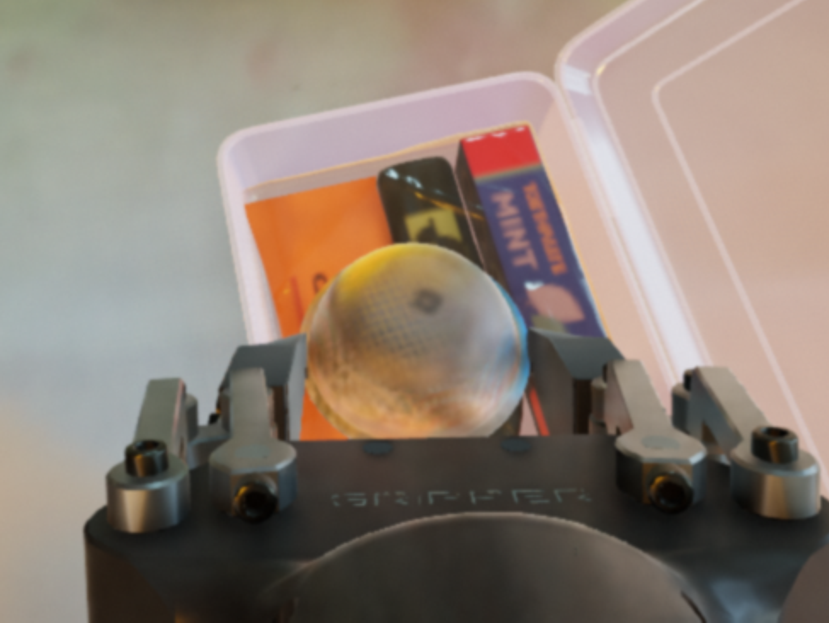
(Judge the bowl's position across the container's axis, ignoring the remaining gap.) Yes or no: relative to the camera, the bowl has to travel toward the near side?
No
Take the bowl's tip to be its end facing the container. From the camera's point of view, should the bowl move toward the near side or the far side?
Toward the far side.
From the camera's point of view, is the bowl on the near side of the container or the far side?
The near side.
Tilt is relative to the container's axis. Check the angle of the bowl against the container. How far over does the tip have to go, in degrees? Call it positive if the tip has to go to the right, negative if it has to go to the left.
-4°
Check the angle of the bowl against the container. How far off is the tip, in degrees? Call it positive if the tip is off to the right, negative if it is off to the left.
+4°
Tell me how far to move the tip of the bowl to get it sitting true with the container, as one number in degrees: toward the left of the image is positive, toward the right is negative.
4°
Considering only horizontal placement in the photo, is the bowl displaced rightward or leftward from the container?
It's displaced leftward.
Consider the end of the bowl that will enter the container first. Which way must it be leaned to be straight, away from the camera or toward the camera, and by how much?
Away from the camera, 13°
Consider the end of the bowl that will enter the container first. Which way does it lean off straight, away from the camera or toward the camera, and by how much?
Toward the camera, 13°
